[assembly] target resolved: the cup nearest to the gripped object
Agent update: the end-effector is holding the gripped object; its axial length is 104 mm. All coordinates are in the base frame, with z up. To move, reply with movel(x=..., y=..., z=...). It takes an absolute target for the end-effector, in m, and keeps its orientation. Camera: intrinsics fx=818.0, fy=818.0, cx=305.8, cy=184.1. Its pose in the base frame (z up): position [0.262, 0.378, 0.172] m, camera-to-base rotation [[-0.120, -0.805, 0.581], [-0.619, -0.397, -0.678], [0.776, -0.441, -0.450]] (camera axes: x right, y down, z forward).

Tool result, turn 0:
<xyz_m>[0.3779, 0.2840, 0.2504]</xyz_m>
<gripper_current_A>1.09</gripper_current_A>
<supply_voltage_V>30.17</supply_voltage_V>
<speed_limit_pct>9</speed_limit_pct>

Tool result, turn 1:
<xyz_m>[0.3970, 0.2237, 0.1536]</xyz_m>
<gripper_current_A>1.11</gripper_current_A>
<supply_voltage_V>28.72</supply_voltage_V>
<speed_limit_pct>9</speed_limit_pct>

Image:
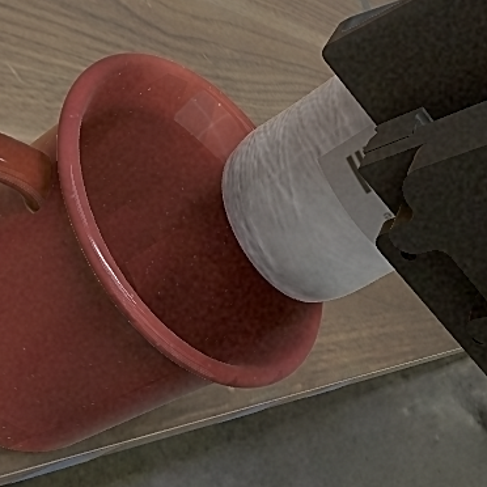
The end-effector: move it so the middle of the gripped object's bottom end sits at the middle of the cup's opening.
movel(x=0.3998, y=0.2393, z=0.1485)
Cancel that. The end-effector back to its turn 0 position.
movel(x=0.3779, y=0.2840, z=0.2504)
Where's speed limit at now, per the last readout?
9%
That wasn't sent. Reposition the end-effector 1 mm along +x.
movel(x=0.3980, y=0.2237, z=0.1536)
